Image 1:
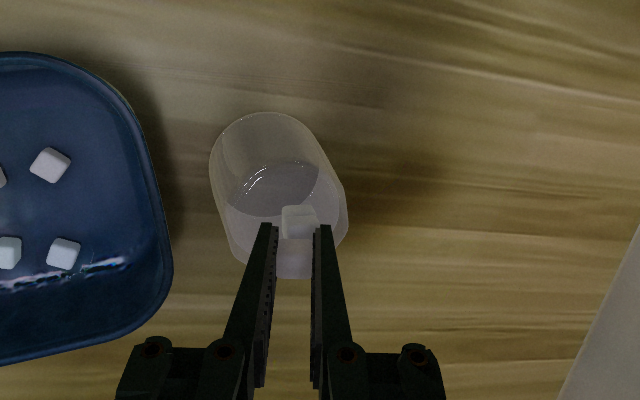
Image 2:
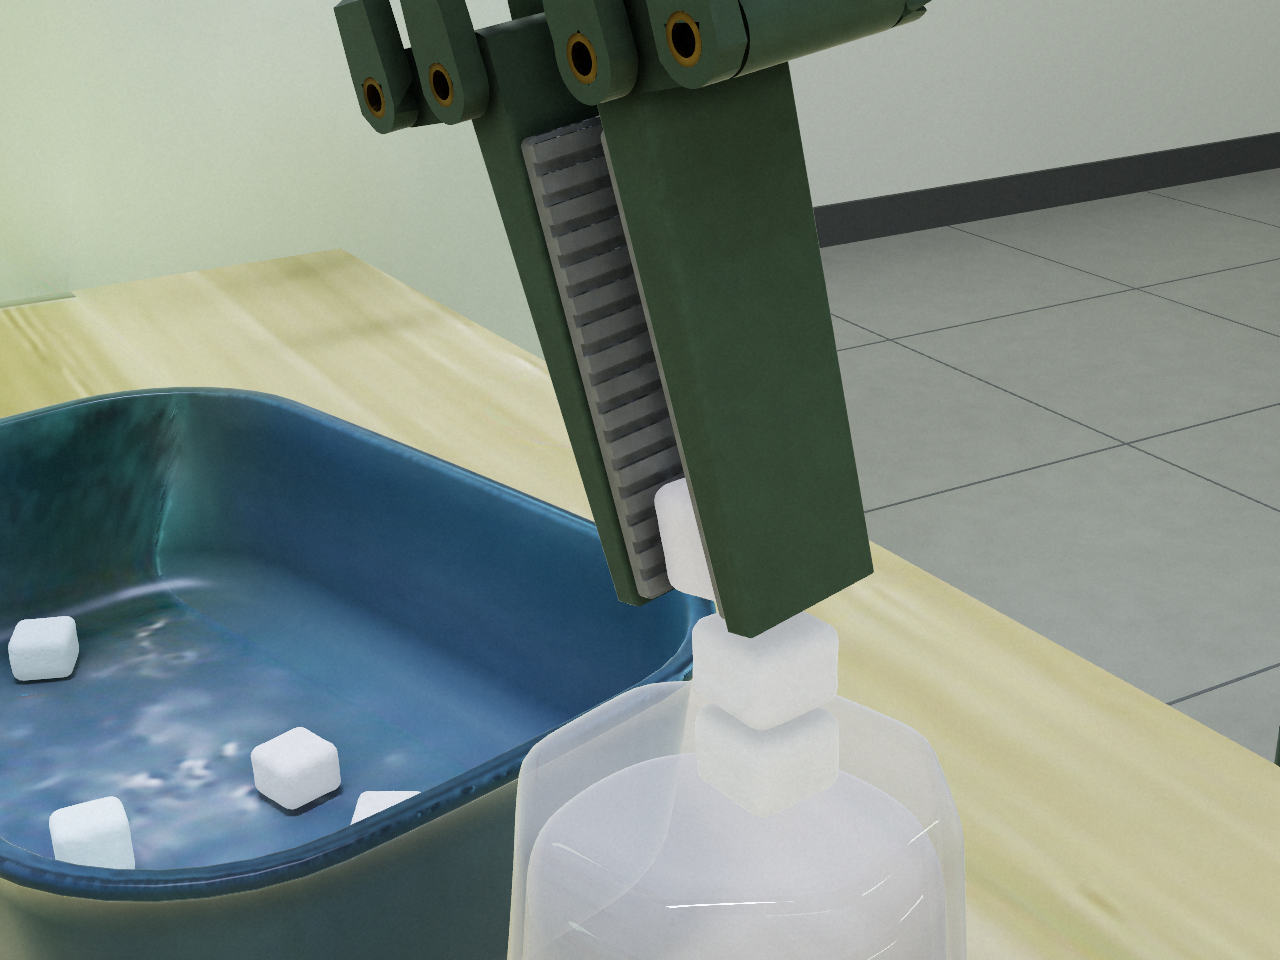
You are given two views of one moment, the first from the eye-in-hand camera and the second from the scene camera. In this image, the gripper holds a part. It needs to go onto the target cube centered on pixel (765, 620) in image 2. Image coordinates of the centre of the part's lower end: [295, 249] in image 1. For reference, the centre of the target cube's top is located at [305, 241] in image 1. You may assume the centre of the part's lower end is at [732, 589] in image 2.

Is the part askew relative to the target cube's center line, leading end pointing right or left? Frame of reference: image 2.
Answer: right

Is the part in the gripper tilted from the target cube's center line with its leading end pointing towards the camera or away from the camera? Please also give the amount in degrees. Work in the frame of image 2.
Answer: towards, 8 deg

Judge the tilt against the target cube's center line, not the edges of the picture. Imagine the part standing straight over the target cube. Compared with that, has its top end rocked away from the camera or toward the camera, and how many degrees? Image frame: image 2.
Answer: Away from the camera, 8 degrees.

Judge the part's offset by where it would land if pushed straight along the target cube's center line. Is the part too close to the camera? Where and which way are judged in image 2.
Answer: No.

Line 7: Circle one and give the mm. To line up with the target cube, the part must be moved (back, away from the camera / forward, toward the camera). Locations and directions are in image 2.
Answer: Forward, toward the camera, 2.9 mm
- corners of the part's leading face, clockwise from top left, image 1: [278, 236], [313, 237], [311, 261], [278, 260]
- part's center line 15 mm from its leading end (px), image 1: [294, 267]
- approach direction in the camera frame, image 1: [-0.23, -0.37, 0.90]
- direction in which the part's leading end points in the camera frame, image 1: [-0.01, -0.41, 0.91]
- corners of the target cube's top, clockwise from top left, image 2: [690, 616], [771, 586], [840, 624], [757, 656]
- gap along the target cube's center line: 3.4 mm
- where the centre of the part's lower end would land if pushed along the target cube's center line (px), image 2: [732, 610]
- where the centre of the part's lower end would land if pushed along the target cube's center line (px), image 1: [294, 245]
